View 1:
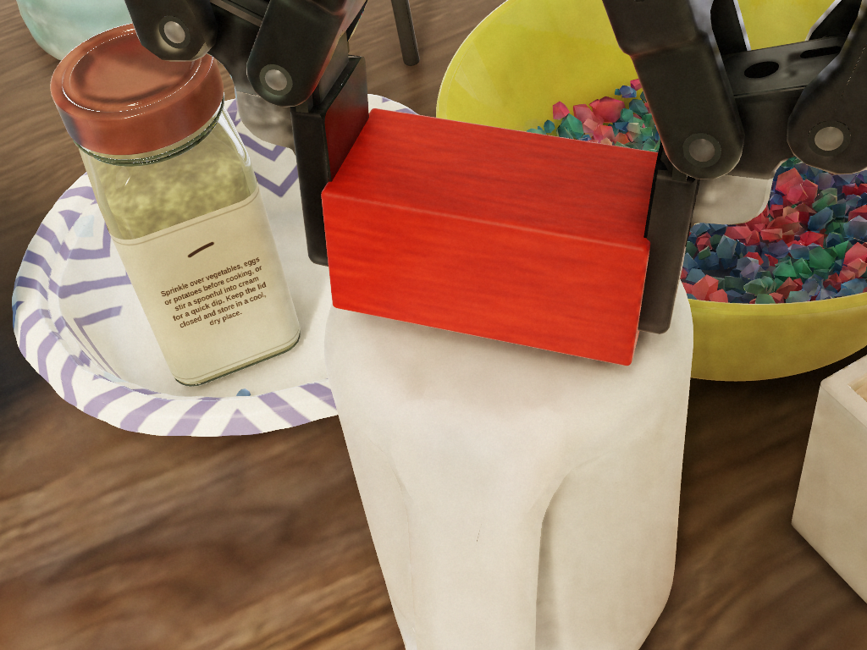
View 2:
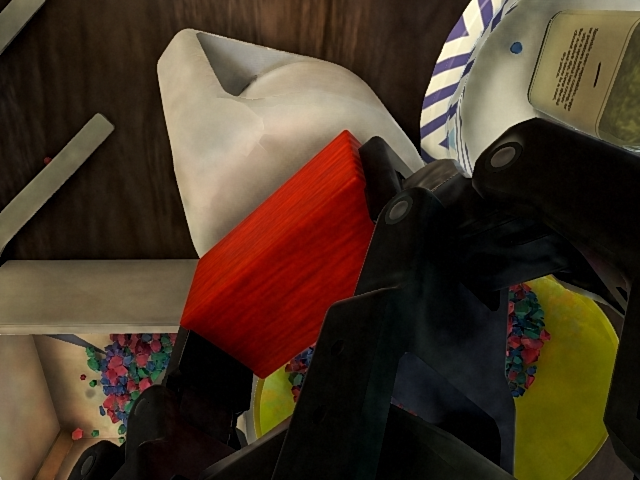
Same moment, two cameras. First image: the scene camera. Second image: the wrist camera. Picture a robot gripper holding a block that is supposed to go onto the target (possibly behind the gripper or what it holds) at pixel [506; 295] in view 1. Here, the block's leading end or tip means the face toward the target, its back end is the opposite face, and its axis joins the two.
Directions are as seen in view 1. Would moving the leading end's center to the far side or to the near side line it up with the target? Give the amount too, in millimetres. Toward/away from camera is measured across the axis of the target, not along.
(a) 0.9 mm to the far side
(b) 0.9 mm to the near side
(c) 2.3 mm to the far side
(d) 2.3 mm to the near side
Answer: c

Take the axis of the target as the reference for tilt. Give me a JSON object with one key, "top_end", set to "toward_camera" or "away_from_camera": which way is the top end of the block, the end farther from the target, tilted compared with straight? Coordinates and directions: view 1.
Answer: {"top_end": "away_from_camera"}

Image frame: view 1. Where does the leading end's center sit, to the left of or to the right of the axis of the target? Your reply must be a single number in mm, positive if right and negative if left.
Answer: -2.2

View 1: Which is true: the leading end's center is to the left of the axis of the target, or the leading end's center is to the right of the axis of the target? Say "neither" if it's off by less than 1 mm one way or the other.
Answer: left
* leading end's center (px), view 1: [495, 289]
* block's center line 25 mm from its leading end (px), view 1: [497, 190]
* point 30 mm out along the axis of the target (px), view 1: [496, 186]
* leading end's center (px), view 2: [302, 230]
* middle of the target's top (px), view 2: [306, 232]
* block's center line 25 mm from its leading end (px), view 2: [303, 281]
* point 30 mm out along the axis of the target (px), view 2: [306, 282]
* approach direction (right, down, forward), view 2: [-0.03, -0.43, 0.90]
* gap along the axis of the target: 4.8 mm
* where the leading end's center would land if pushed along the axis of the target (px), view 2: [302, 223]
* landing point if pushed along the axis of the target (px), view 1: [497, 305]

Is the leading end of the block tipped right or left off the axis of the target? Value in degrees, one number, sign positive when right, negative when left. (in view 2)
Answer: -1

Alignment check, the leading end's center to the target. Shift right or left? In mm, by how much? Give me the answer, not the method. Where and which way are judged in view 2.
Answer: right, 1.1 mm

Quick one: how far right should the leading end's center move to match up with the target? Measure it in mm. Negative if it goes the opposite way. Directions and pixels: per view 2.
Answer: 1.1
